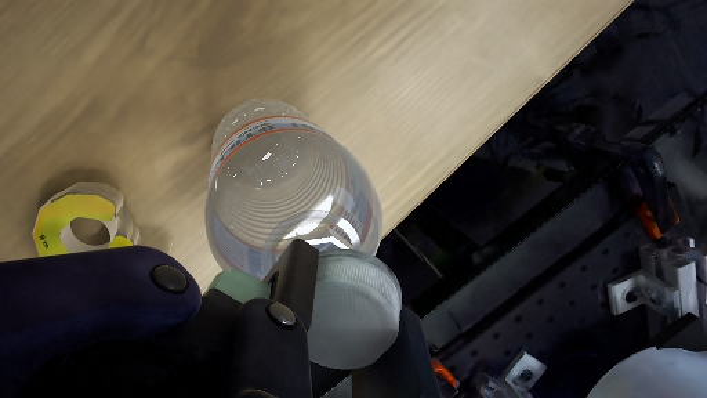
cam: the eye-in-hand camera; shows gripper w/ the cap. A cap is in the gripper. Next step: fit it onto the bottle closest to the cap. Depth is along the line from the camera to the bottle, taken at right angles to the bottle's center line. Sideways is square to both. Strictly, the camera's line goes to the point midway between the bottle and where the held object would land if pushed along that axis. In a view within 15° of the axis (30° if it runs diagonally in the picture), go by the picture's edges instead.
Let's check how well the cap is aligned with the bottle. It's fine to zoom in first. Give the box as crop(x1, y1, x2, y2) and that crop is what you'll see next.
crop(220, 170, 440, 390)
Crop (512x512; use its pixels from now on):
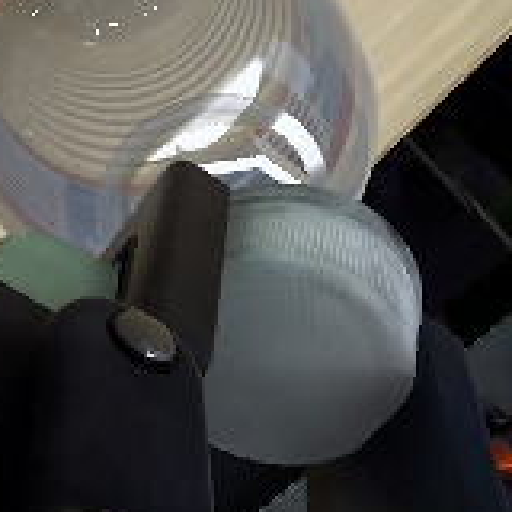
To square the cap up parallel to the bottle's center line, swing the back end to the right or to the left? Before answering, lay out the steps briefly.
Leading end at (291, 291)
10 mm back along its center line: (280, 353)
If it were straight, that would be at (314, 338)
The difference has a component of 36.9 px to the left
At about 9.83 px/mm, that's 36.9 / 9.83 = 3.8 mm
Its back end leans asin(3.8 / 10) = 22° that way, so its leading end points to the right
=> Right
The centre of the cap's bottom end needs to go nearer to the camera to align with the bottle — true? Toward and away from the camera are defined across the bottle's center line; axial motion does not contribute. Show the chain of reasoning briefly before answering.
Leading end at (291, 291), bottle at (233, 246)
Gap along the axis ≈ 12.2 mm
Pushed straight on, it lands at (267, 243)
Its miss has a component of 12.7 px further from the camera
Scale that way ≈ 7.41 px/mm
Offset = 12.7 / 7.41 = 1.7 mm
=> Yes
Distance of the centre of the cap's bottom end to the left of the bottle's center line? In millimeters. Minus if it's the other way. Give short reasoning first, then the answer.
Leading end at (291, 291), bottle at (233, 246)
Gap along the axis ≈ 12.2 mm
Pushed straight on, it lands at (267, 243)
Its miss has a component of 32.0 px to the right
Scale that way ≈ 8.37 px/mm
Offset = 32.0 / 8.37 = 3.8 mm
=> -3.8
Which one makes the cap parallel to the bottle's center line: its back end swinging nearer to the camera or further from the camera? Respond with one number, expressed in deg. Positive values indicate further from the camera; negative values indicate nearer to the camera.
-2
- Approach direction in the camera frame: [-0.25, -0.29, 0.92]
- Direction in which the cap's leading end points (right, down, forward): [0.09, -0.45, 0.89]
